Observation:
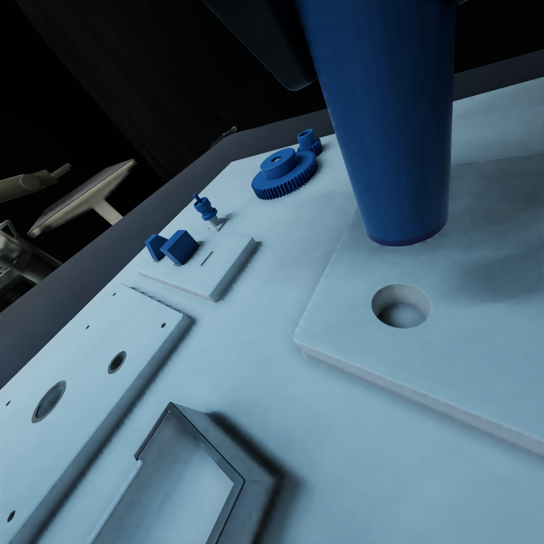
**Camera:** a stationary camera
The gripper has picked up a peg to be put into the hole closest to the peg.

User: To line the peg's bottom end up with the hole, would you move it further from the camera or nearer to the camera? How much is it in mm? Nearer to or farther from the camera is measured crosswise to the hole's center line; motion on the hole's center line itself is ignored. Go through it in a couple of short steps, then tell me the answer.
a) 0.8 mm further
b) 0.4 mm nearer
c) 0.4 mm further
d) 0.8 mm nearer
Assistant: Leading end at x=403, y=221, hole at x=399, y=304
Gap along the axis ≈ 34.0 mm
Pushed straight in, it lands at x=406, y=302
Its miss has a component of 2.2 px further from the camera
Scale that way ≈ 2.61 px/mm
Offset = 2.2 / 2.61 = 0.8 mm
=> d
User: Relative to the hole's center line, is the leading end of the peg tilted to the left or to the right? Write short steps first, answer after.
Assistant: Leading end at x=403, y=221
30 mm back along its center line: x=379, y=60
If it were straight, that would be at x=396, y=49
The difference has a component of 19.4 px to the left
At about 9.17 px/mm, that's 19.4 / 9.17 = 2.1 mm
Its back end leans asin(2.1 / 30) = 4° that way, so its leading end points to the right
=> Right
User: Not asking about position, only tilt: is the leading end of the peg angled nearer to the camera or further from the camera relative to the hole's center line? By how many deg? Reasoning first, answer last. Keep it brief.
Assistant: Leading end at x=403, y=221
30 mm back along its center line: x=379, y=60
If it were straight, that would be at x=396, y=49
The difference has a component of 1.9 px nearer to the camera
At about 1.62 px/mm, that's 1.9 / 1.62 = 1.2 mm
Its back end leans asin(1.2 / 30) = 2° that way, so its leading end points further from the camera
=> 2° further
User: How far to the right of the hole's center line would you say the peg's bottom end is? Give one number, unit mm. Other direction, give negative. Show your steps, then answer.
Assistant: Leading end at x=403, y=221, hole at x=399, y=304
Gap along the axis ≈ 34.0 mm
Pushed straight in, it lands at x=406, y=302
Its miss has a component of 6.8 px to the right
Scale that way ≈ 3.54 px/mm
Offset = 6.8 / 3.54 = 1.9 mm
=> 1.9
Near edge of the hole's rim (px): x=400, y=327
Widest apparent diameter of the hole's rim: 59 px
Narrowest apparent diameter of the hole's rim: 44 px
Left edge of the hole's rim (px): x=371, y=303
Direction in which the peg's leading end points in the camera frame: [0.49, 0.59, 0.64]
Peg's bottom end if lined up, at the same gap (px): x=393, y=225
